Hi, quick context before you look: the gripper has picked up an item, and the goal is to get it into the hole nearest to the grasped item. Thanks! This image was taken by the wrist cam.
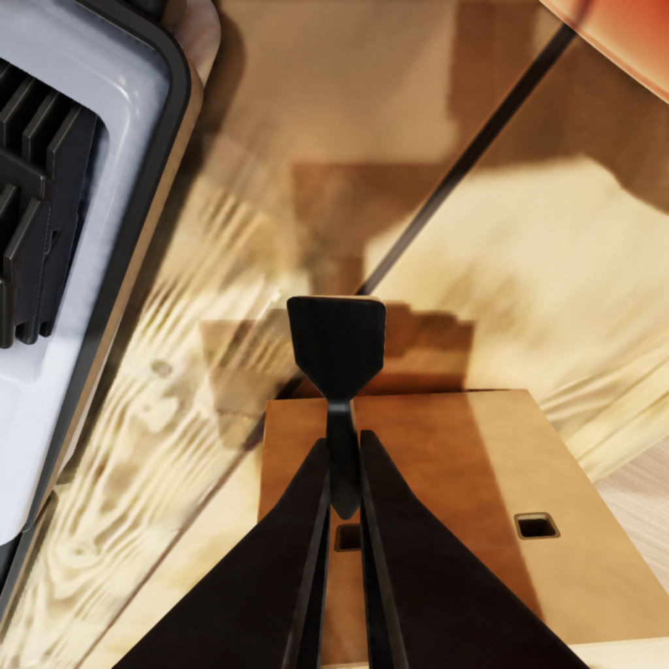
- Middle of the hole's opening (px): (355, 536)
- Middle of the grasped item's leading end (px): (347, 514)
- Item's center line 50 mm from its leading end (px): (340, 365)
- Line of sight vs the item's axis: 35°
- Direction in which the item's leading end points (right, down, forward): [0.05, 0.84, 0.54]
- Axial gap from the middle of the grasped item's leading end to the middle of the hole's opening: 16.2 mm
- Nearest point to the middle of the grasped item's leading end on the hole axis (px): (357, 501)
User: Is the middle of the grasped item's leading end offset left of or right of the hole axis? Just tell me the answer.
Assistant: Left
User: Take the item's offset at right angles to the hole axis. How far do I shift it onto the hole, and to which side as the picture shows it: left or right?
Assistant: 2.6 mm to the right
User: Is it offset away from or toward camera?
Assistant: Toward
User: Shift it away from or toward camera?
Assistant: Away
